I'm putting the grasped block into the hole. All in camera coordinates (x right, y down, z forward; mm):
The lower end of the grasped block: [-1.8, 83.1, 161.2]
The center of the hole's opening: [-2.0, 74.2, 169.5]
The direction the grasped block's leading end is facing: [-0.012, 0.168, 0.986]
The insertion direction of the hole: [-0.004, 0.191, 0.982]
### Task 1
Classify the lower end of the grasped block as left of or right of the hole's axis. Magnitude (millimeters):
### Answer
Right, 0.2 mm
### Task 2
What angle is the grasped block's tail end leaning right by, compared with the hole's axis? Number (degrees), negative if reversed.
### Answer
0.5
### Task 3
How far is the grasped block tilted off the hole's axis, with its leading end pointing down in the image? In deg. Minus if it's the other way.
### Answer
-1.3
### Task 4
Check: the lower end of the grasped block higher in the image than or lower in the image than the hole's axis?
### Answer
Lower
